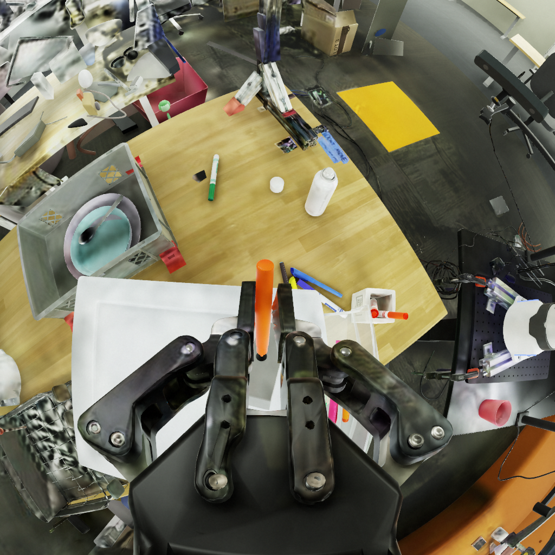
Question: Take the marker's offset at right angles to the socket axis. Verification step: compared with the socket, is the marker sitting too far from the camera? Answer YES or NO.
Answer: NO
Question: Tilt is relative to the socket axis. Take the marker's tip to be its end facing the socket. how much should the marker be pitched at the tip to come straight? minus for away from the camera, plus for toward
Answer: +4°
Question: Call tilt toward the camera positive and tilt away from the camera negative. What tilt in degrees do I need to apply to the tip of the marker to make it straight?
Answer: +4°
